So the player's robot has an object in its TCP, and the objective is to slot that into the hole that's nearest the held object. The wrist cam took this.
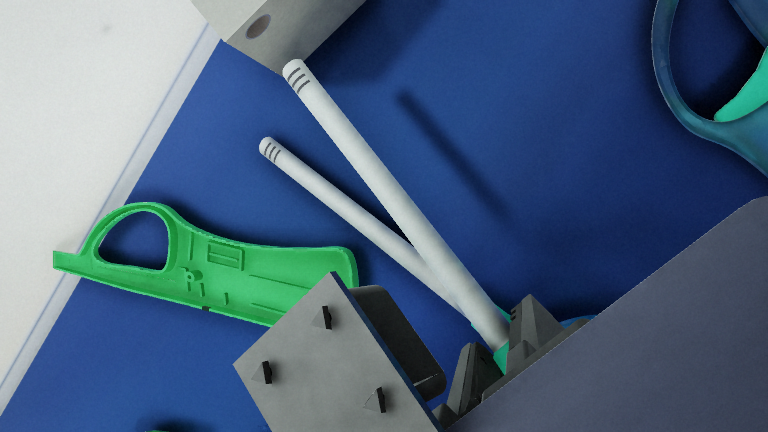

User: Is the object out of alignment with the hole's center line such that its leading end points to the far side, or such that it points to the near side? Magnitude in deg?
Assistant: far side, 1 degree
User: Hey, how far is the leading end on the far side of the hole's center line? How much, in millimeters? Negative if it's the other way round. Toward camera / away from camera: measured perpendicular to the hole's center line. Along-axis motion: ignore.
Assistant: 3.5
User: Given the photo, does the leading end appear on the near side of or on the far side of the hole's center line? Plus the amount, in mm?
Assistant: far side, 3.5 mm
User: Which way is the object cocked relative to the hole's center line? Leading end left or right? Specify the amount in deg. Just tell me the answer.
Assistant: right, 1 degree
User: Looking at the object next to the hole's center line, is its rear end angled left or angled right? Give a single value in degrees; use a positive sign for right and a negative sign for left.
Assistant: -1
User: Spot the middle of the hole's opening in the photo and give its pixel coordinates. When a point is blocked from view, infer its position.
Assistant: (258, 27)
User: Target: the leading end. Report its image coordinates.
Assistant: (290, 65)
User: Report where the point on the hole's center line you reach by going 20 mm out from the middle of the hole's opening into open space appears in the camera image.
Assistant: (296, 71)
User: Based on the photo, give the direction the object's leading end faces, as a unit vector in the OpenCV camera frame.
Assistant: [-0.62, -0.76, 0.21]
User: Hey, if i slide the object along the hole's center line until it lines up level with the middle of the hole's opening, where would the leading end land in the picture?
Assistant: (261, 31)
